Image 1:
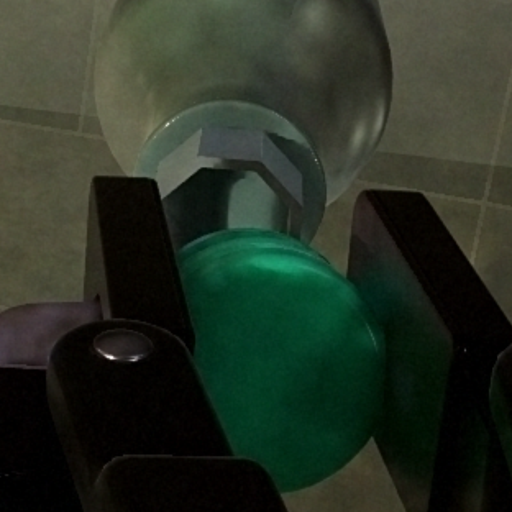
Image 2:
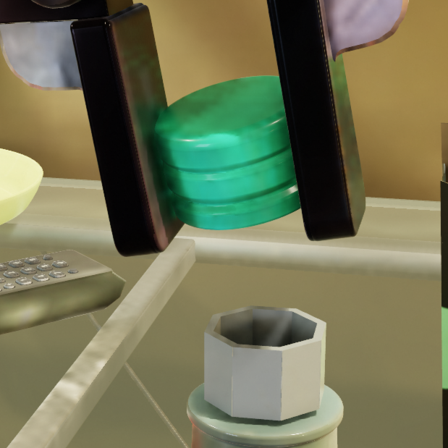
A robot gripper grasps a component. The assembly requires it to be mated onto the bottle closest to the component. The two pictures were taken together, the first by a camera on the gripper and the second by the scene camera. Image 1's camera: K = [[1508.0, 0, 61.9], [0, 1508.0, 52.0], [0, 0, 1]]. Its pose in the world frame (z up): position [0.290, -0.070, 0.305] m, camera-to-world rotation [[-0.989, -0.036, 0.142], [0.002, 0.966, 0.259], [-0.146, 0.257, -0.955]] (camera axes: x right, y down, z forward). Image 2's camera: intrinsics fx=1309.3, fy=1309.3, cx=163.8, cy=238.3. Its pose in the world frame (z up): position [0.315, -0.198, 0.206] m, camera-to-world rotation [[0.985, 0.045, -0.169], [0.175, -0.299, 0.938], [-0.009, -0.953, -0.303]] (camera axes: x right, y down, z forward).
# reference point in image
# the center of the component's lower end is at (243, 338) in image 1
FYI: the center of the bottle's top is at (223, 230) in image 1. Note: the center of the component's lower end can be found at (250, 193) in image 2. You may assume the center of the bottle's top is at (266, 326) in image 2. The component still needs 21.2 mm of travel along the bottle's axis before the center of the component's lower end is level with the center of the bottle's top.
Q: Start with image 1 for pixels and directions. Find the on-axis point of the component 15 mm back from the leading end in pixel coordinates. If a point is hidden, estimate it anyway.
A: (271, 377)

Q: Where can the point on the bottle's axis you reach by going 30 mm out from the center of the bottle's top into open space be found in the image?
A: (211, 335)

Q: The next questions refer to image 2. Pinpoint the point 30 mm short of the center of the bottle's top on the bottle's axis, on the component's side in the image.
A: (268, 146)

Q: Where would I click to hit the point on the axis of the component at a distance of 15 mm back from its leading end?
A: (229, 108)

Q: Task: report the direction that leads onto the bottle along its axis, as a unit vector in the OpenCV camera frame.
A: [0.01, 0.95, 0.30]

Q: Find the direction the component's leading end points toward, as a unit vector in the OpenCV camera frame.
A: [0.25, 0.87, 0.42]

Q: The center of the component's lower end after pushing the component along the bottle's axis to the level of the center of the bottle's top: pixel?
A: (249, 316)

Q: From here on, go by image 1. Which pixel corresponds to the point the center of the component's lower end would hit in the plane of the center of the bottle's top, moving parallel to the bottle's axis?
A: (248, 264)

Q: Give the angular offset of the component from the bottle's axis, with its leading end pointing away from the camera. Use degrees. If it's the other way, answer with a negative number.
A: 12

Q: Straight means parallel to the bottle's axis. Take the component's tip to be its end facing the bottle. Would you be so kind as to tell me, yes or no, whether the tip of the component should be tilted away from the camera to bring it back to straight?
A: No

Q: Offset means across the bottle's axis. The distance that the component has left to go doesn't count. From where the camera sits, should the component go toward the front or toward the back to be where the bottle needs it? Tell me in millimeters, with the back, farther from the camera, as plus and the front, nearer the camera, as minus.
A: -4 mm

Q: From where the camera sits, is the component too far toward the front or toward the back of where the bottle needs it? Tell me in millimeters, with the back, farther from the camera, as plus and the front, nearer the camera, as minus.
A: +4 mm

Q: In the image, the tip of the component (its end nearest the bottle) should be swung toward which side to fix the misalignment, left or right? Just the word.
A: right

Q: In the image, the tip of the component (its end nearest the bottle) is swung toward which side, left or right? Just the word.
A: left

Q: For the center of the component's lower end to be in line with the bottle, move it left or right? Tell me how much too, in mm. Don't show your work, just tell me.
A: left, 3 mm

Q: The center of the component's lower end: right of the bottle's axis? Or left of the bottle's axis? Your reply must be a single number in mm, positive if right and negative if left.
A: 3
